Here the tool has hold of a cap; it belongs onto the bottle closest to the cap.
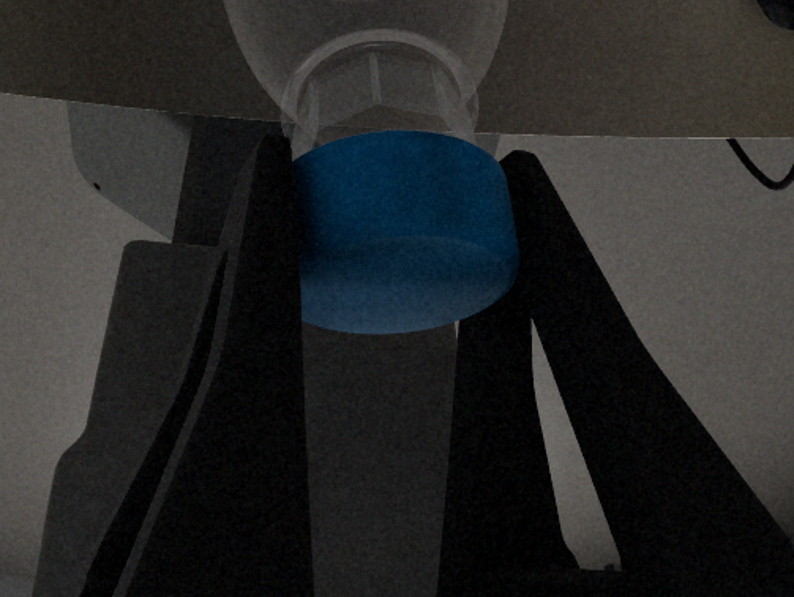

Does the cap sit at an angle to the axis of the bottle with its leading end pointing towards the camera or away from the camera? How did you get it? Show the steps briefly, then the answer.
If it were straight, the cap would be seen about 45° from end-on
It's seen about 58° from end-on
Its tail end leans 58 - 45 = 13° away from the camera, so its leading end points towards the camera
Answer: towards
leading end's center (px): (387, 198)
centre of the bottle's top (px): (385, 169)
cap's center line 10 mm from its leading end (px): (393, 262)
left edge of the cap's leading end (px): (269, 207)
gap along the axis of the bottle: 6.8 mm
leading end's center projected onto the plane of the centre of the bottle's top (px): (384, 165)
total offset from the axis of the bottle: 0.8 mm
